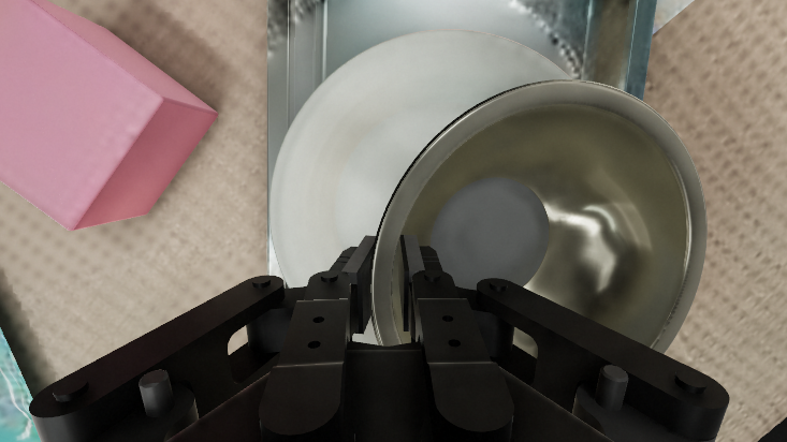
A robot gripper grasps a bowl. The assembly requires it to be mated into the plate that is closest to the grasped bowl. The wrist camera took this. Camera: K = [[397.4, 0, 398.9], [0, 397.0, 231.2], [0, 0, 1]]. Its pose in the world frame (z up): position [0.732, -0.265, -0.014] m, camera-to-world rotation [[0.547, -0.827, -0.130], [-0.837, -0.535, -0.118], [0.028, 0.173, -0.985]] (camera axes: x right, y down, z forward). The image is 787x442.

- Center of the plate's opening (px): [447, 217]
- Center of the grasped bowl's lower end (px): [490, 240]
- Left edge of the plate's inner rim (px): [278, 218]
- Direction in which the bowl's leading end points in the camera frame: [-0.22, -0.23, 0.95]
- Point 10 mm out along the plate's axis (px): [450, 220]
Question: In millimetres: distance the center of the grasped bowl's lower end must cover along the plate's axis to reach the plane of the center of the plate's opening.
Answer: Hard to tell from nearly end-on: about 11 to 32 mm. A side view would help.
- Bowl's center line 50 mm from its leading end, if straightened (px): [525, 267]
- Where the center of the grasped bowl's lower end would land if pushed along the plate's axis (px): [484, 235]
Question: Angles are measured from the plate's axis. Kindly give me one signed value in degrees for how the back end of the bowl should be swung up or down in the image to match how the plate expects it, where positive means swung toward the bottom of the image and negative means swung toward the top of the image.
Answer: -3°
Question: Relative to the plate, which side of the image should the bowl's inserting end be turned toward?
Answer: Right
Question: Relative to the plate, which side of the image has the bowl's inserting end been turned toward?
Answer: Left
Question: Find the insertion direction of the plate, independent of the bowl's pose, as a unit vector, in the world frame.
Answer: [0.00, 0.00, -1.00]
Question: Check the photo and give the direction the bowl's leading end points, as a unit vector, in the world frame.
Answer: [-0.06, 0.19, -0.98]
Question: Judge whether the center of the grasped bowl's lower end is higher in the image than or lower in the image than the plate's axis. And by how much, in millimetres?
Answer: Lower, 10 mm
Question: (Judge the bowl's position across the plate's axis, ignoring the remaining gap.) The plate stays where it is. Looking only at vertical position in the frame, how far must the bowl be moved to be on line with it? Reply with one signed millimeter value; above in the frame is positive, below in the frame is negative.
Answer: +10 mm
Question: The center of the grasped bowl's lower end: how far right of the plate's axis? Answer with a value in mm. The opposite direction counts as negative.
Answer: +19
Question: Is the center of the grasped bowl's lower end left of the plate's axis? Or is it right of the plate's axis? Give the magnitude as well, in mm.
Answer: Right, 19 mm
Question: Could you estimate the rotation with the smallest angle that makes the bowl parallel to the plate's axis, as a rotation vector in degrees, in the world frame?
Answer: [-11, -3, 0]
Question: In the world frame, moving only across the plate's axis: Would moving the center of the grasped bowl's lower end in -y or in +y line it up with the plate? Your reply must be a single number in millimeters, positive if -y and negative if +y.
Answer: -21
